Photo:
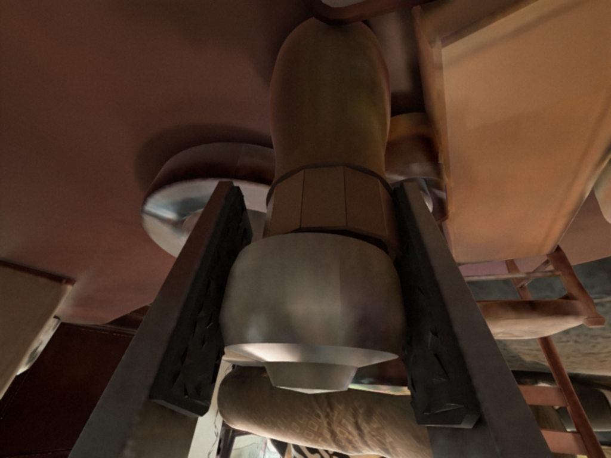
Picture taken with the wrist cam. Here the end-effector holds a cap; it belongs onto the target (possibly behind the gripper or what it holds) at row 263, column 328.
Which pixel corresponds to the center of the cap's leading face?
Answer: [313, 271]

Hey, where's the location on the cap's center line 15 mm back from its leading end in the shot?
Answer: [311, 331]

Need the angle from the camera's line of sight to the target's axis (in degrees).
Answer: 65

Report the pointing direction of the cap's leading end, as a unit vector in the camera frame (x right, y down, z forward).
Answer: [0.05, -0.85, 0.53]

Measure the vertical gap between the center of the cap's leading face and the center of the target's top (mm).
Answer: 1.7

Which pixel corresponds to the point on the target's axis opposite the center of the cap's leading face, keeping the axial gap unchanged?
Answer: [328, 269]

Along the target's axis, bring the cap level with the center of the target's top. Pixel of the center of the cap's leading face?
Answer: [313, 265]

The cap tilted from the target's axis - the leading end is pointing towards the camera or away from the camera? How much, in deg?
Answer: 1 degree towards

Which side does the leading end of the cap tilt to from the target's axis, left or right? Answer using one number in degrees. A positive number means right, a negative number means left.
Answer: 0
